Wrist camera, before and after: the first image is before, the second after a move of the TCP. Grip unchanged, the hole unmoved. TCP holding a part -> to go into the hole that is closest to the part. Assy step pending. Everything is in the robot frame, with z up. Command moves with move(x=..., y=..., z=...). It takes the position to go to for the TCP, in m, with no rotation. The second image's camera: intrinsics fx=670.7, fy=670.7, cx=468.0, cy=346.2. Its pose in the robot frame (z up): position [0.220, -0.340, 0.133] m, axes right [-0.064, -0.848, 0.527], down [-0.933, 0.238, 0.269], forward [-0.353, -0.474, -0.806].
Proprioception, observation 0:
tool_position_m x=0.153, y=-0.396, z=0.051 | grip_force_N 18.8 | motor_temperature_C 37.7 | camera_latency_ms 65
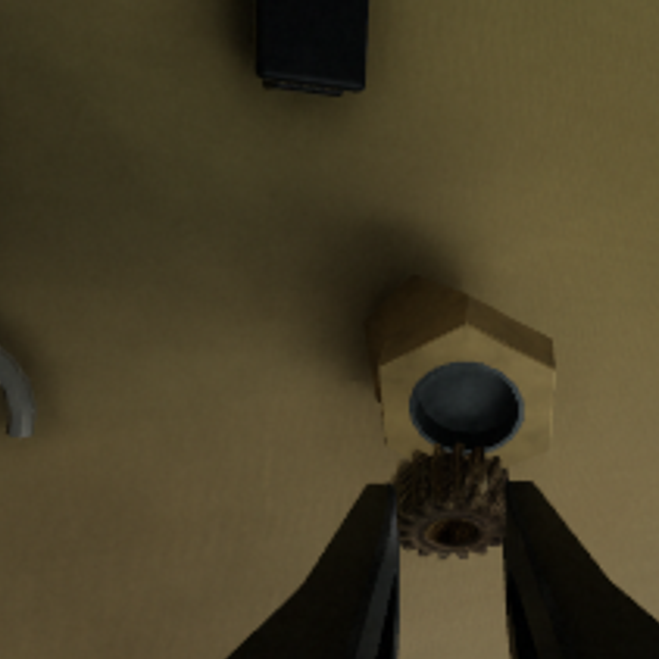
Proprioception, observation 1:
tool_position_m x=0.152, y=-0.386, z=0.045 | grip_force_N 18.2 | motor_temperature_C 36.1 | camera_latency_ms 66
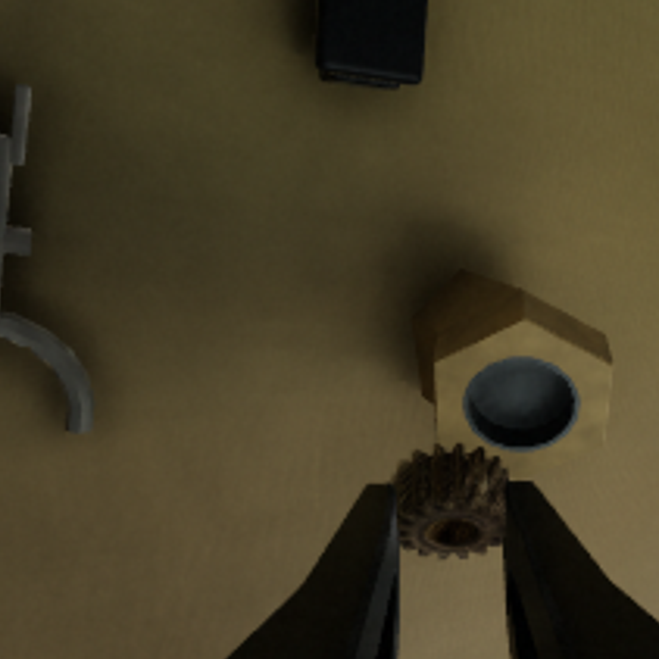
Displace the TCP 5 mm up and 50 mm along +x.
move(x=0.202, y=-0.386, z=0.050)

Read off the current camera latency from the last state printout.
66 ms
